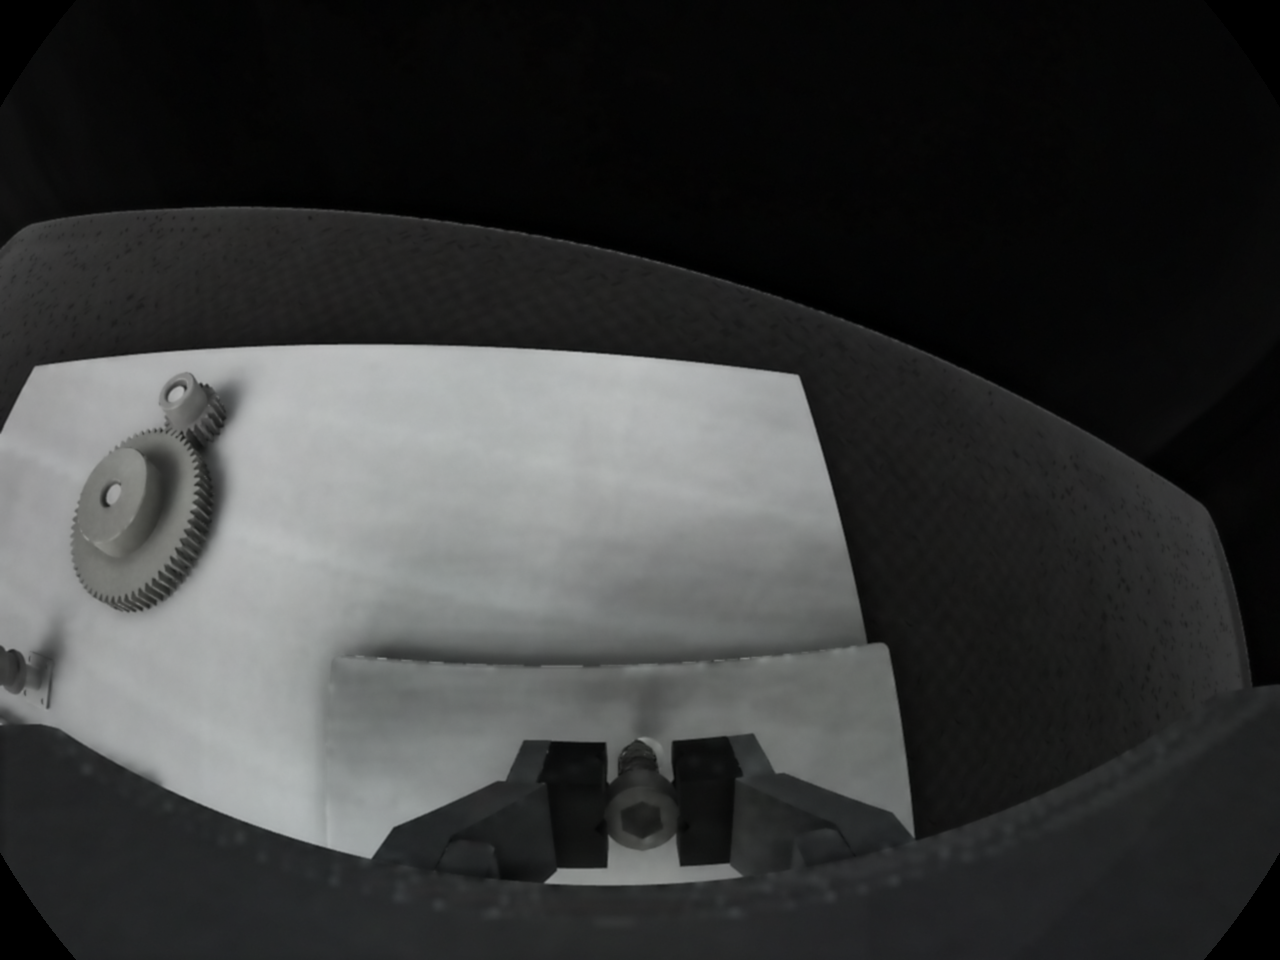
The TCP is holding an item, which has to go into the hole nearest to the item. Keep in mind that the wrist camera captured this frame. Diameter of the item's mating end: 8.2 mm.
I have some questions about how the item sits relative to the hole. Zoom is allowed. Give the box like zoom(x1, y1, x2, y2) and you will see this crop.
zoom(560, 670, 710, 820)
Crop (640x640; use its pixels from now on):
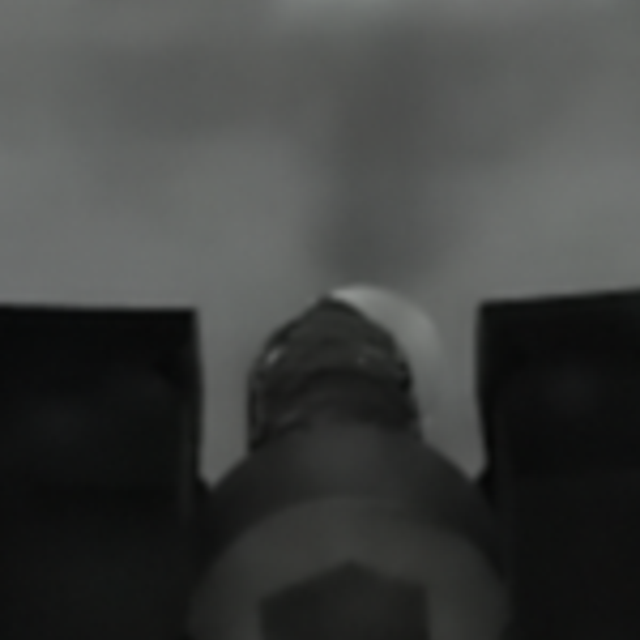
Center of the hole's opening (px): (361, 367)
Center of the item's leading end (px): (329, 380)
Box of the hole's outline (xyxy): [279, 288, 441, 446]
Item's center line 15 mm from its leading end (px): (339, 502)
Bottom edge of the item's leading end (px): (328, 451)
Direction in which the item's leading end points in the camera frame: [-0.03, 0.16, 0.99]
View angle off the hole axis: 12°

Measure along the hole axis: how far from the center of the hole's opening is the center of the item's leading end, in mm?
Can't tell exactly when looking along the axis: probably 1 to 14 mm. A look from the side would settle it.
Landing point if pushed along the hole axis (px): (297, 376)

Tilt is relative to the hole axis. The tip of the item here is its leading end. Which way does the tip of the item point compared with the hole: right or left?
Right

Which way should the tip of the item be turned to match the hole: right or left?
Left

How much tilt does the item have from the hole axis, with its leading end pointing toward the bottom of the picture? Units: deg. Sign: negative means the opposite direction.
-21

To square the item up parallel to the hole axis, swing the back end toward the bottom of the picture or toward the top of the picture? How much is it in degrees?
21° up

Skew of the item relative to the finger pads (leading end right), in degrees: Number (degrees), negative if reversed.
-1
